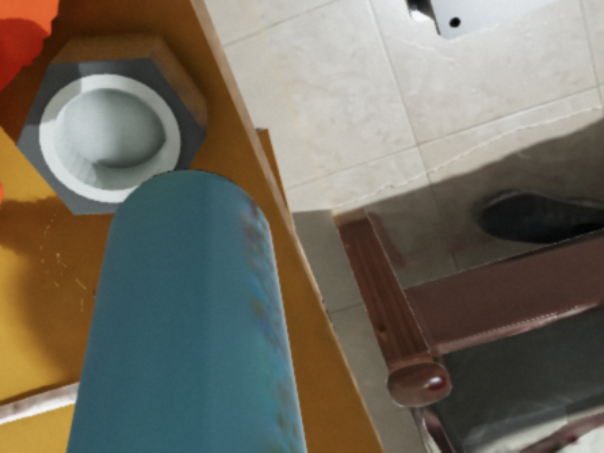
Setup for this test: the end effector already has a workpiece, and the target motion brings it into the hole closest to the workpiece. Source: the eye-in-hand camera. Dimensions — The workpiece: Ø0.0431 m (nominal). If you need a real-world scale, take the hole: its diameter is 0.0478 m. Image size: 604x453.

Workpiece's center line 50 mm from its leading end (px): (186, 407)
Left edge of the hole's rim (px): (53, 129)
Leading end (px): (189, 224)
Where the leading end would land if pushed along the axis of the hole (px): (194, 114)

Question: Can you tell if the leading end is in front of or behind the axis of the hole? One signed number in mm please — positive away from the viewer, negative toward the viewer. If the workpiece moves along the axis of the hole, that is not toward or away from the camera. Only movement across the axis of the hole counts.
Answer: -20.0

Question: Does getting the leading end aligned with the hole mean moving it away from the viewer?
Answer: Yes
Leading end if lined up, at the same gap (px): (65, 259)
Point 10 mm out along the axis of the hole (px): (105, 152)
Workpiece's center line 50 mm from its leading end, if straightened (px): (182, 387)

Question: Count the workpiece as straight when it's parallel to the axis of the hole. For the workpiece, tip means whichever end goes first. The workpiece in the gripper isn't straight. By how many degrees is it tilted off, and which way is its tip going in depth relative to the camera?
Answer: 5.9°, tip toward the camera

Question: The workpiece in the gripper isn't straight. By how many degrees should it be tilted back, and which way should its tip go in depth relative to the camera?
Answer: 5.9°, tip away from the camera

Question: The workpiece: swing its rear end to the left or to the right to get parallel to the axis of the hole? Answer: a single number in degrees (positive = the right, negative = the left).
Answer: -2.1

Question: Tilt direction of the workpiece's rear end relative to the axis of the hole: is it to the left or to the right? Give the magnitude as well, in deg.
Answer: Right, 2.1°
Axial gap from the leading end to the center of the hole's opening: 74.5 mm
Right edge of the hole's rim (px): (165, 152)

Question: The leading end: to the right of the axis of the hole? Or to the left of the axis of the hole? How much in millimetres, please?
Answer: Right, 32.0 mm

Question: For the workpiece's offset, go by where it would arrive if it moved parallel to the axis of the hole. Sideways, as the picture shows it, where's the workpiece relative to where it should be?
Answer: Too far right
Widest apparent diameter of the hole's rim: 114 px
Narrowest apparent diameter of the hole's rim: 101 px
